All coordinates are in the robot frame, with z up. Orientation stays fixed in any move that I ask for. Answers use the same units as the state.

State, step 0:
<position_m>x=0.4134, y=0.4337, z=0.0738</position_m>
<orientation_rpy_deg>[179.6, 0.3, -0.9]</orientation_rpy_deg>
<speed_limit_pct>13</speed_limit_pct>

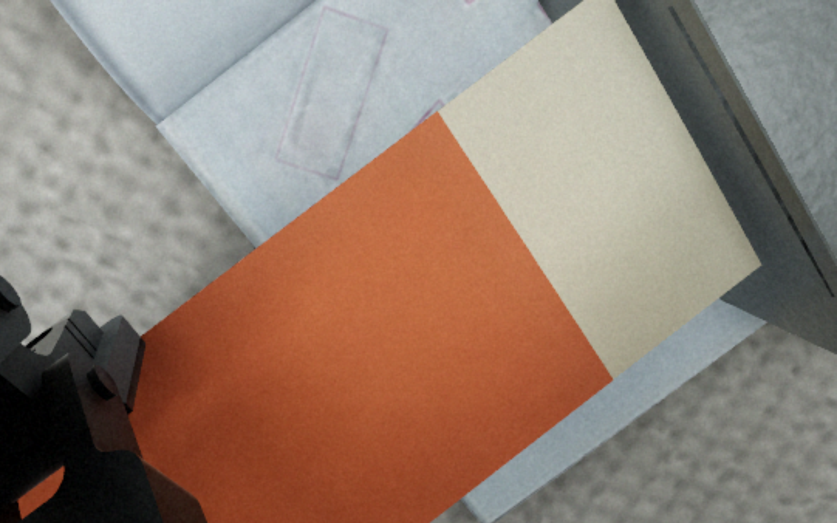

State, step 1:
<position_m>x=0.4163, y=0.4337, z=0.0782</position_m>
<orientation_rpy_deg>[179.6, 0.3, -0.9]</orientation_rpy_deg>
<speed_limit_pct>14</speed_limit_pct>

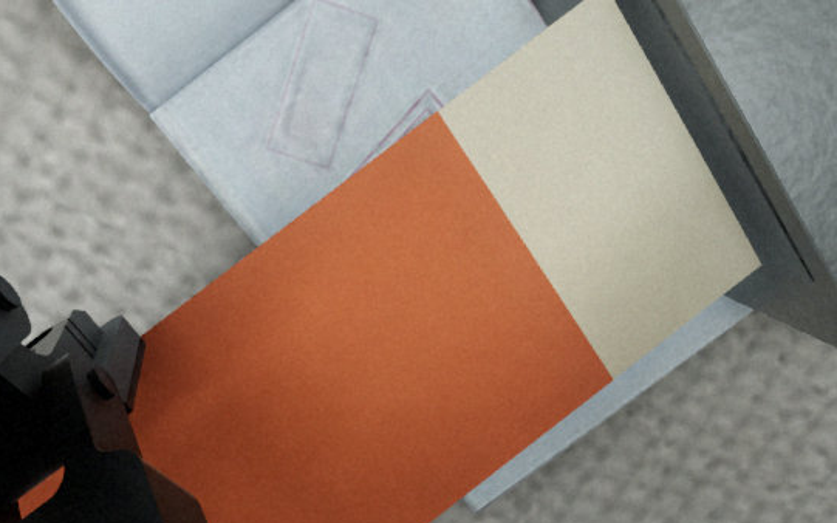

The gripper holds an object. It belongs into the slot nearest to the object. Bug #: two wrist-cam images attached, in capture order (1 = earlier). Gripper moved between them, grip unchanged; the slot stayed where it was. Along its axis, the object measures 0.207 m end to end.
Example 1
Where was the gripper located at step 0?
x=0.4134, y=0.4337, z=0.0738

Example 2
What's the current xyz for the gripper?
x=0.4163, y=0.4337, z=0.0782
